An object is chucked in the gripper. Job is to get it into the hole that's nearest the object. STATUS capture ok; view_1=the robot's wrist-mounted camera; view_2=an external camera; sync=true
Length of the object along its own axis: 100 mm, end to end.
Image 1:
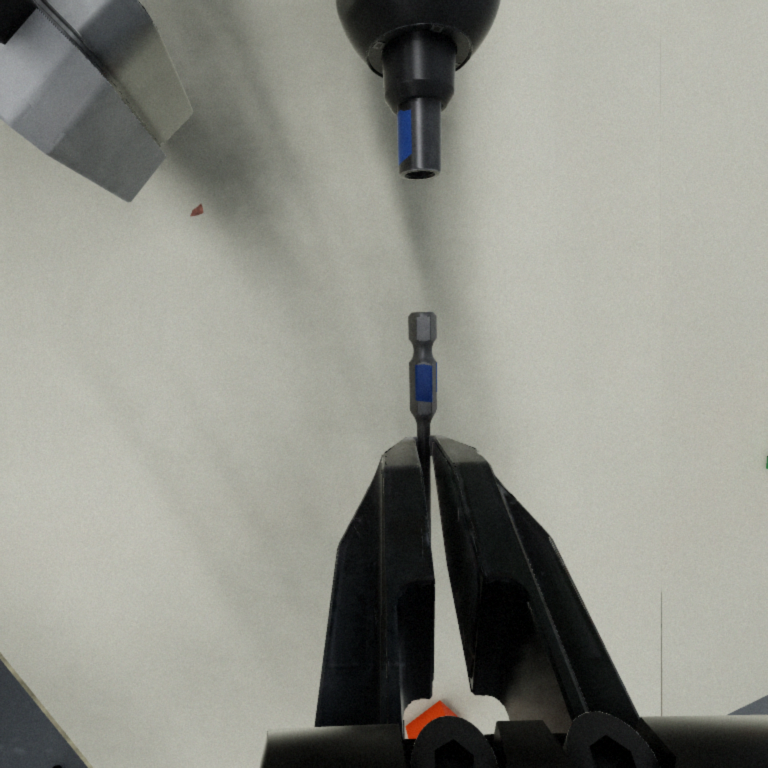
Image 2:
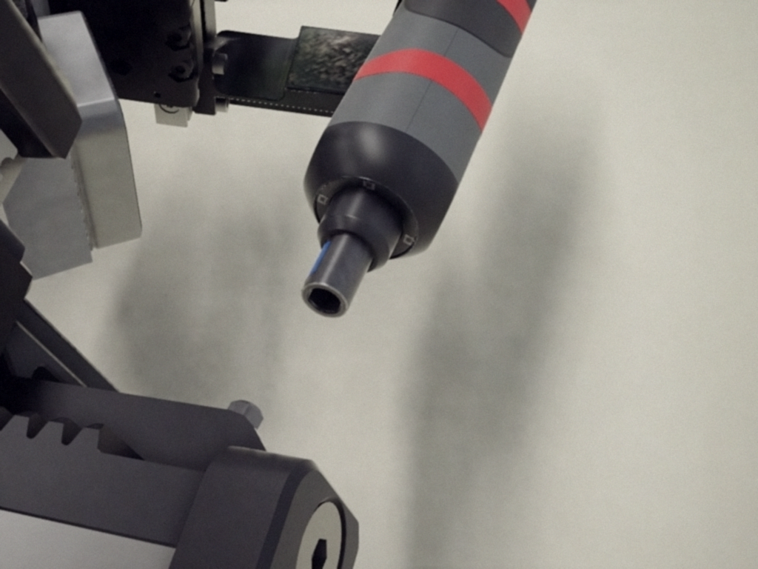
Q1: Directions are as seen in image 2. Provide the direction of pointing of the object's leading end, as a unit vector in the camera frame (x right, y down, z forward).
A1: [0.34, -0.67, 0.67]
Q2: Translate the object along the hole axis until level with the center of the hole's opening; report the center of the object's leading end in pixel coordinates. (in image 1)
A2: [421, 168]
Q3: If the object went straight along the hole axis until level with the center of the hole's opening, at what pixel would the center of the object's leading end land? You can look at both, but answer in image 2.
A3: [316, 279]
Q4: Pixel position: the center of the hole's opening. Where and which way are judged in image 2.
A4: [324, 301]
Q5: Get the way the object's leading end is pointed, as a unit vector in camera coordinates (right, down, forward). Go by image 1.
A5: [-0.03, -0.98, -0.20]
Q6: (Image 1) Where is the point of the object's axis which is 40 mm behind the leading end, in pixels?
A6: [423, 461]
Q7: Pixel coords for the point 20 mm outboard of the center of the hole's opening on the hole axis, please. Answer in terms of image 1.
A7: [420, 260]
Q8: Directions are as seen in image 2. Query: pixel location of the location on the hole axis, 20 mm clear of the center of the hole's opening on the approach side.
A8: [285, 377]
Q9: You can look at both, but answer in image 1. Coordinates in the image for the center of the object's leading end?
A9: [422, 311]
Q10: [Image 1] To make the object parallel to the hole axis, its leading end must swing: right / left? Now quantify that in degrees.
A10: 0°
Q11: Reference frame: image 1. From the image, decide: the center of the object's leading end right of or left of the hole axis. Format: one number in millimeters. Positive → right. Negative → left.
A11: 0.3
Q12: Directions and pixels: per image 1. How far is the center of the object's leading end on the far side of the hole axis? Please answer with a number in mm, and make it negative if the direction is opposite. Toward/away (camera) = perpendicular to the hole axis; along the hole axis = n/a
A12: -6.1
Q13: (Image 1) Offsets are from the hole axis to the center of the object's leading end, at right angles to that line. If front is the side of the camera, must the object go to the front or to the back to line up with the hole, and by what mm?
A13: To the back, 6.1 mm.
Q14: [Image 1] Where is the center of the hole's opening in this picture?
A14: [419, 175]
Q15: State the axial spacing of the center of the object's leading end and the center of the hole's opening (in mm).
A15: 32.5 mm
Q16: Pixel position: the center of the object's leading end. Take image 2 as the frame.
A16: [248, 409]
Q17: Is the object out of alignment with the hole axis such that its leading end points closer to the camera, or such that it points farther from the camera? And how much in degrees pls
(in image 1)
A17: Farther, 3°
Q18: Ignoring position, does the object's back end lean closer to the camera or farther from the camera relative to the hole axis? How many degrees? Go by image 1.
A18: Closer, 3°
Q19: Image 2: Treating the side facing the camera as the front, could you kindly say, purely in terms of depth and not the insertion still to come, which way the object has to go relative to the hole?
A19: Toward the back
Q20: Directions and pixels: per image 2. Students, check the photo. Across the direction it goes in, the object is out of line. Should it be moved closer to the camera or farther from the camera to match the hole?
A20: Farther
